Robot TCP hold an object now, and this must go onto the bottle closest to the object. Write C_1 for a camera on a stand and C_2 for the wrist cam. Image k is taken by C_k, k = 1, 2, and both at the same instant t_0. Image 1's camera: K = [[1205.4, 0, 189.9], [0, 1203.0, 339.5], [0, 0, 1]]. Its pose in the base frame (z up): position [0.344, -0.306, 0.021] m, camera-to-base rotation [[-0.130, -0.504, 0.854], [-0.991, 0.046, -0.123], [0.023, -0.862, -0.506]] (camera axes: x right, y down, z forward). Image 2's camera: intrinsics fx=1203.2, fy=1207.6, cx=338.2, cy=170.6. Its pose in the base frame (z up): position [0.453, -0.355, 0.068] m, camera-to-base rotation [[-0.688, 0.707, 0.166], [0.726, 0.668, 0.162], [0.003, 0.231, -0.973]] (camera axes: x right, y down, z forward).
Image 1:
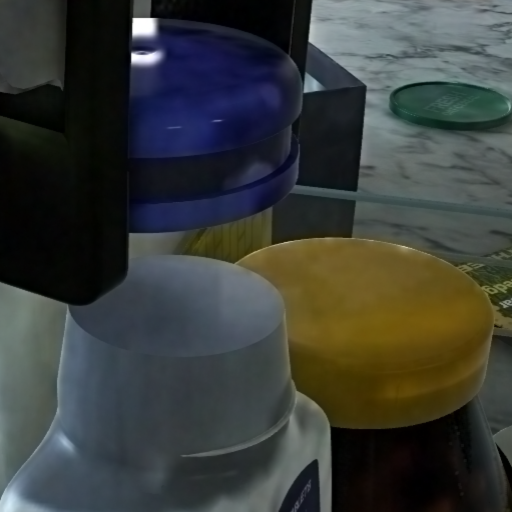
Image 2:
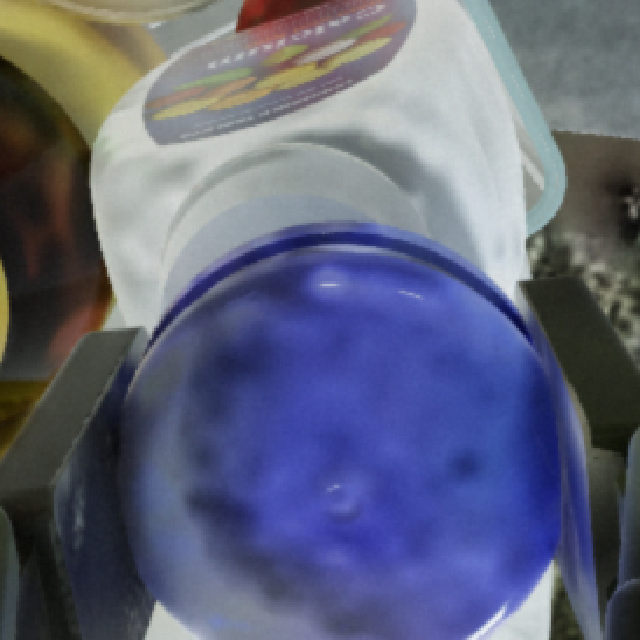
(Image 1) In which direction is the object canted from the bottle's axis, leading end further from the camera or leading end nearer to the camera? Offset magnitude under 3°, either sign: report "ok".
ok
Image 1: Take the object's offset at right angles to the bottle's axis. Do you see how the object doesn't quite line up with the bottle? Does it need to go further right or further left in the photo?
It needs to go further right.
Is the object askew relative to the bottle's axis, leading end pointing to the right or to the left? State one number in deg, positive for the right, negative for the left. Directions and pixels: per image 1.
1
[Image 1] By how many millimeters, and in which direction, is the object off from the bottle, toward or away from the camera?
2.8 mm toward the camera
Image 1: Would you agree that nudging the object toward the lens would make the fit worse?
Yes
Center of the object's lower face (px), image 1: [142, 170]
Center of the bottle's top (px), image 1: [176, 300]
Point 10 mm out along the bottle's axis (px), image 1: [177, 236]
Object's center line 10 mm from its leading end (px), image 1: [142, 95]
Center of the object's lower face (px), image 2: [341, 419]
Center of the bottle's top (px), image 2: [294, 324]
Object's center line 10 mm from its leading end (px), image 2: [341, 470]
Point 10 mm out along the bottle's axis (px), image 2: [291, 358]
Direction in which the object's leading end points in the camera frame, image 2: [0.00, -0.25, 0.97]
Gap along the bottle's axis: 20.7 mm
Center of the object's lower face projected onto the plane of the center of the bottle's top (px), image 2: [340, 340]
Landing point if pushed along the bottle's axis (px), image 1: [142, 309]
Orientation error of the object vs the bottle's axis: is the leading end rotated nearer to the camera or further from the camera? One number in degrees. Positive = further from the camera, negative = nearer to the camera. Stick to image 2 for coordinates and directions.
-1
